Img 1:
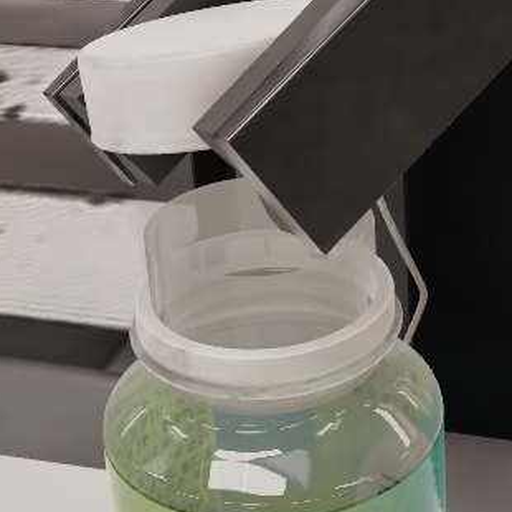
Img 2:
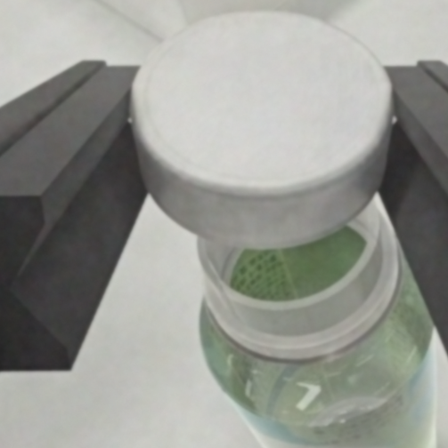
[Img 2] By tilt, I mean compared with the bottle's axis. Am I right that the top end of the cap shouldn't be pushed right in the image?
Yes
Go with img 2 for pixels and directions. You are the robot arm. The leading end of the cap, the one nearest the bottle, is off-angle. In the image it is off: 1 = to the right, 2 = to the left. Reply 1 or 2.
2
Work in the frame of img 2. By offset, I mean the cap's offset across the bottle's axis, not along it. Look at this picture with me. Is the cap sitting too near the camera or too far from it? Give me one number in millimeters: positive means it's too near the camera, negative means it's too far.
-3 mm
